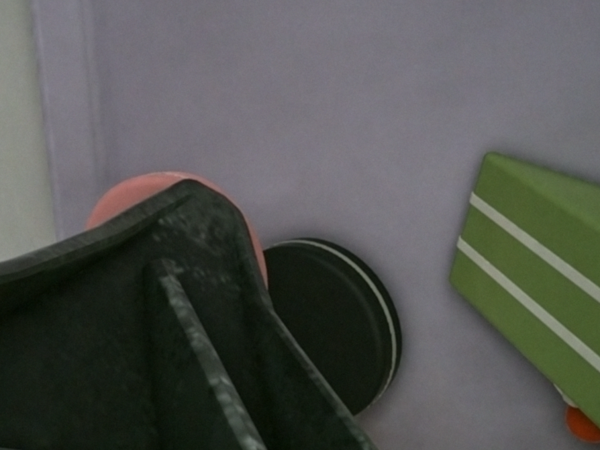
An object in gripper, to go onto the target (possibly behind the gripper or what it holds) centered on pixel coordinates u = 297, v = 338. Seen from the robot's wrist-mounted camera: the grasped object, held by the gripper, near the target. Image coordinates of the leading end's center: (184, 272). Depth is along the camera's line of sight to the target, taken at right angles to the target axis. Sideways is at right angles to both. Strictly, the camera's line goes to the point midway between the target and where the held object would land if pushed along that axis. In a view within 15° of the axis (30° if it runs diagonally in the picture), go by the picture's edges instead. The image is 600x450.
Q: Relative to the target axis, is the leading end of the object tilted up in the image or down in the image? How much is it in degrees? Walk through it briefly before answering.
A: Leading end at (184, 272)
10 mm back along its center line: (155, 282)
If it were straight, that would be at (153, 286)
The difference has a component of 2.7 px up in the image
At about 4.79 px/mm, that's 2.7 / 4.79 = 0.6 mm
Its tail end leans asin(0.6 / 10) = 3° that way, so its leading end points down in the image
Answer: down, 3°
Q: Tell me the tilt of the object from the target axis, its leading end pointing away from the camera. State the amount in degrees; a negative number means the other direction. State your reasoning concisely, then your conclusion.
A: If it were straight, the object would be seen about 45° from end-on
It's seen about 40° from end-on
Its tail end leans 45 - 40 = 5° toward the camera, so its leading end points away from the camera
Answer: 5
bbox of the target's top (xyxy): [223, 250, 381, 424]
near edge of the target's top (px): (367, 305)
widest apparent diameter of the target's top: 189 px
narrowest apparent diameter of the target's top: 141 px
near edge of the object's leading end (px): (257, 228)
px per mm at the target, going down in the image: 4.1
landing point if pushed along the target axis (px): (269, 234)
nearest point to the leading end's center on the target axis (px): (217, 388)
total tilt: 6°
